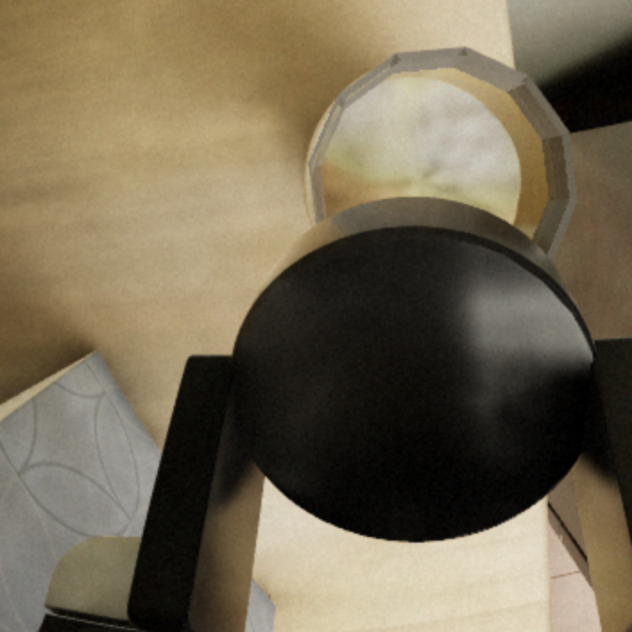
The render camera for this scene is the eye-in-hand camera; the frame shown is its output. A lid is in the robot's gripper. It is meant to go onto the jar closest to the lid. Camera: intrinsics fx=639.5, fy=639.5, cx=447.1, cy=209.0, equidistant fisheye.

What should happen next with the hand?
Tilt the lid's tail end 7° right and 12° up in the image, pivoting on its leading end. Move the lid 6.0 mm right and 25.7 mm up in the image. Then slide it straight on.
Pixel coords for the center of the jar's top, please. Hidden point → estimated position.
(447, 182)
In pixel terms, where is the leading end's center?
(414, 358)
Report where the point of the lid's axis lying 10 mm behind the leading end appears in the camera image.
(414, 393)
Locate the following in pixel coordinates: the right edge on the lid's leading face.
(578, 358)
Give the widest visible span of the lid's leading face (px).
328
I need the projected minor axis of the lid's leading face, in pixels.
290
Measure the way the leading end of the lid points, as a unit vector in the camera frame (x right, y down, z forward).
[-0.04, -0.25, 0.97]
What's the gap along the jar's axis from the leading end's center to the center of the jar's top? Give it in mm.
Unclear when looking along the axis: roughly 3 to 14 mm. A look from the side would help.
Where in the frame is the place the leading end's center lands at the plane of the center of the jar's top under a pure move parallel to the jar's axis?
(409, 346)
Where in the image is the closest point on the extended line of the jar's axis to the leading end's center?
(455, 182)
